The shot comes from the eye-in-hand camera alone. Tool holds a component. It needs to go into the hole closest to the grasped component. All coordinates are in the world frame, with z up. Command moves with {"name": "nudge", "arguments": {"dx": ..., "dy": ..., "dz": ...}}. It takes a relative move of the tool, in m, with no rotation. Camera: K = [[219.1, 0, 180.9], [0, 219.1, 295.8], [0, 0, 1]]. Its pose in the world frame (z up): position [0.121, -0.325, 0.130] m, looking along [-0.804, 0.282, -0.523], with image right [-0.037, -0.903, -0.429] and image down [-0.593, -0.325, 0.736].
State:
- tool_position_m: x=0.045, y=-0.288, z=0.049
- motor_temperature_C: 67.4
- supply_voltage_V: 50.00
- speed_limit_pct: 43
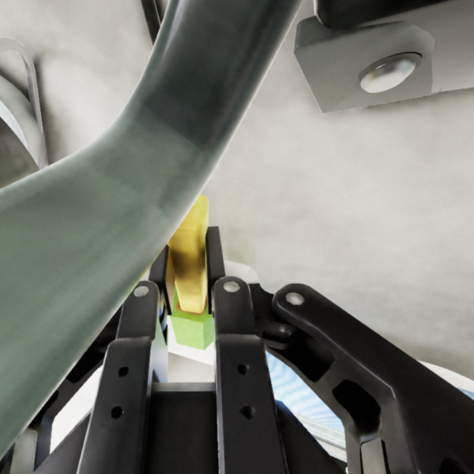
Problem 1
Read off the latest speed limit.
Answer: 43%
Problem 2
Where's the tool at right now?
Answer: x=0.045, y=-0.288, z=0.049
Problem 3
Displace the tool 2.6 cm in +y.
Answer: {"name": "nudge", "arguments": {"dx": 0.000, "dy": 0.026, "dz": 0.000}}
